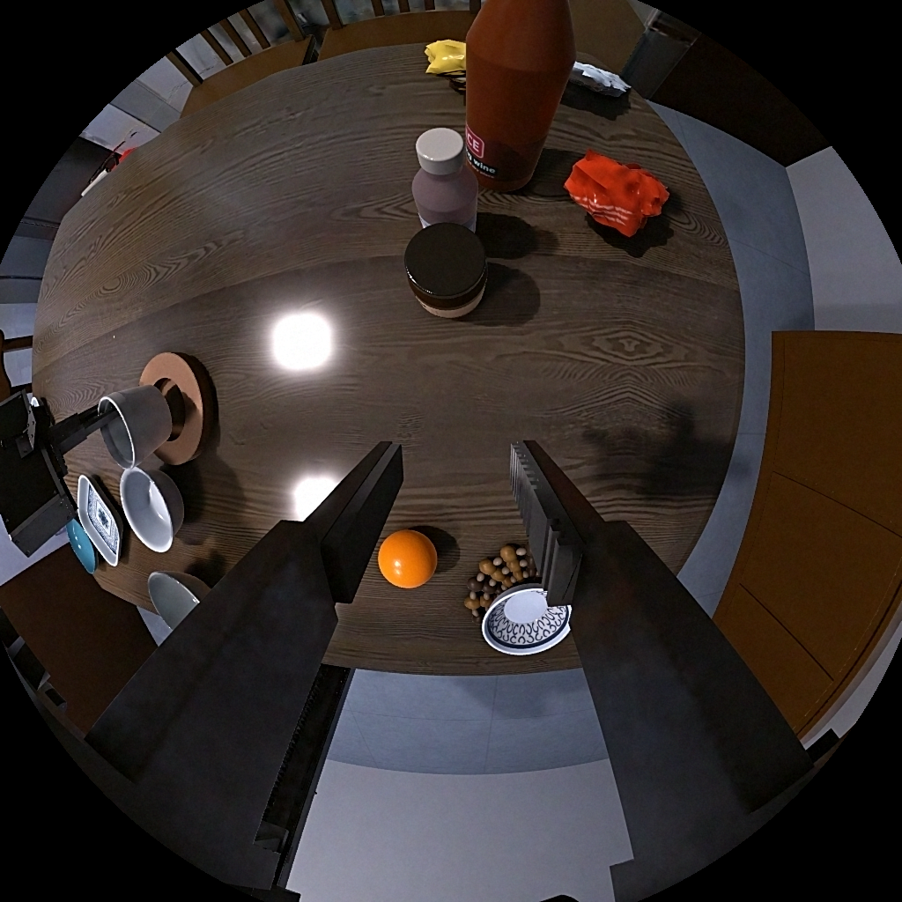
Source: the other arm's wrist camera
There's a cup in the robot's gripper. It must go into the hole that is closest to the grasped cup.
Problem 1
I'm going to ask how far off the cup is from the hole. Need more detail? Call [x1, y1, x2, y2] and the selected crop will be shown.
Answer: [90, 340, 220, 470]
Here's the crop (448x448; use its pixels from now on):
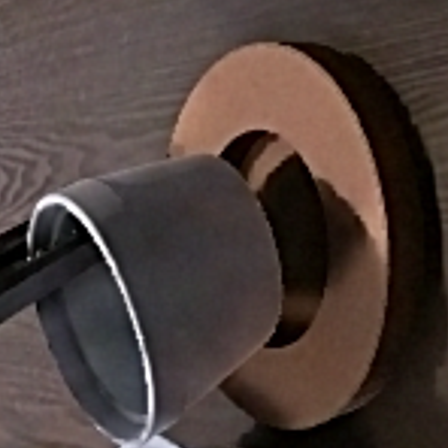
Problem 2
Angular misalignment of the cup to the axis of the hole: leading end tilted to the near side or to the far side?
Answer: Near side
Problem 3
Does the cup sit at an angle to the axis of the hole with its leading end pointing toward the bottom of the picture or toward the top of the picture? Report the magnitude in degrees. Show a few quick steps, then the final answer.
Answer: Leading end at (228, 249)
50 mm back along its center line: (120, 305)
If it were straight, that would be at (121, 275)
The difference has a component of 29.2 px toward the bottom of the picture
At about 3.16 px/mm, that's 29.2 / 3.16 = 9.2 mm
Its rear end leans asin(9.2 / 50) = 11° that way, so its leading end points toward the top of the picture
So: 11° up
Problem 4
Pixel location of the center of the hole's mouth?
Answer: (261, 240)
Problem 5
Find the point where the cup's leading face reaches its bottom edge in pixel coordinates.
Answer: (258, 342)
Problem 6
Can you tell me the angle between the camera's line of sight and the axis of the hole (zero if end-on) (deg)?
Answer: 51
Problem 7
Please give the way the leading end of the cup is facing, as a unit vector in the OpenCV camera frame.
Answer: [0.14, -0.43, 0.89]
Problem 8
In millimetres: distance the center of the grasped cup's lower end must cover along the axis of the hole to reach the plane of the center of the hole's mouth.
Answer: 13.3 mm
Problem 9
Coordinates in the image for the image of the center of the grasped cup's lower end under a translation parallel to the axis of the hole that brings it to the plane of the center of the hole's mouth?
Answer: (254, 243)
